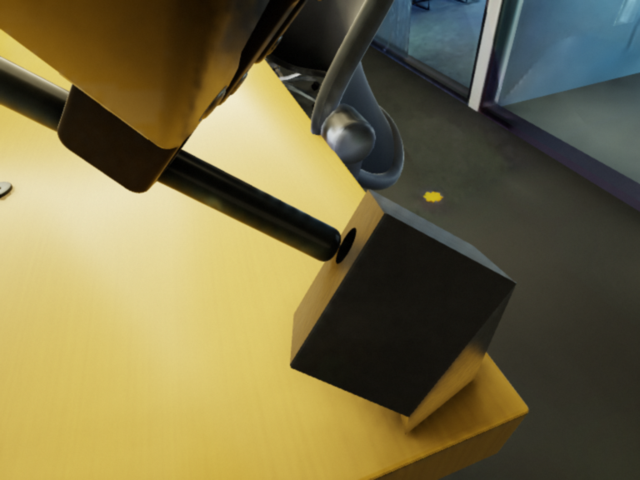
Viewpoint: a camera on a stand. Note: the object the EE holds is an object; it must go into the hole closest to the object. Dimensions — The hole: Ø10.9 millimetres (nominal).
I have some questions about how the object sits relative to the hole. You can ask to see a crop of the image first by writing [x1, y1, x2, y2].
[230, 160, 380, 310]
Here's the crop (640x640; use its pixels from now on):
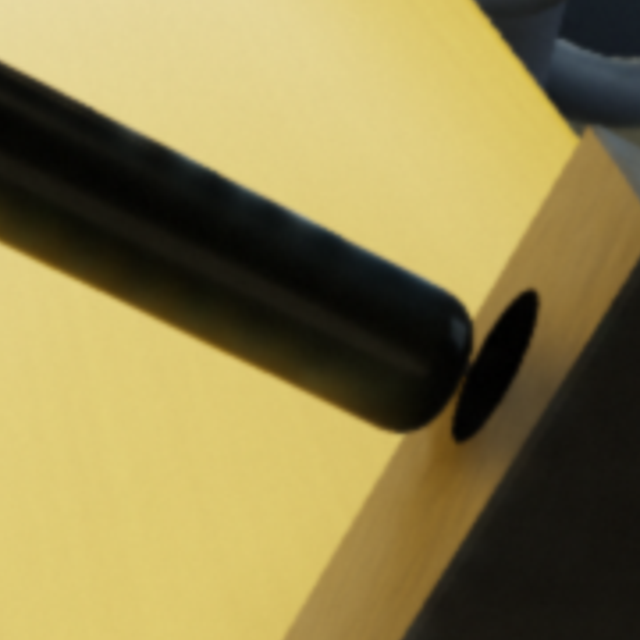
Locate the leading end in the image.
x=452, y=379
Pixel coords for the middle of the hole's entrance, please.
x=494, y=365
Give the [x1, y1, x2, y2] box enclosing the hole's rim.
[451, 288, 538, 443]
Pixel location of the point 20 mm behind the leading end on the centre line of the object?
x=175, y=240
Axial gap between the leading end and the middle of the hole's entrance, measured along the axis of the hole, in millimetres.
1.4 mm
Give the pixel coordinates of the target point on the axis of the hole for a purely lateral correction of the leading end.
x=475, y=355
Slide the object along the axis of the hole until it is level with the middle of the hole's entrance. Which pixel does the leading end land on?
x=471, y=388
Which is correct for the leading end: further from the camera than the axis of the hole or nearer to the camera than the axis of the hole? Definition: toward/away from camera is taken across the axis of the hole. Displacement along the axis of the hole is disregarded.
Further
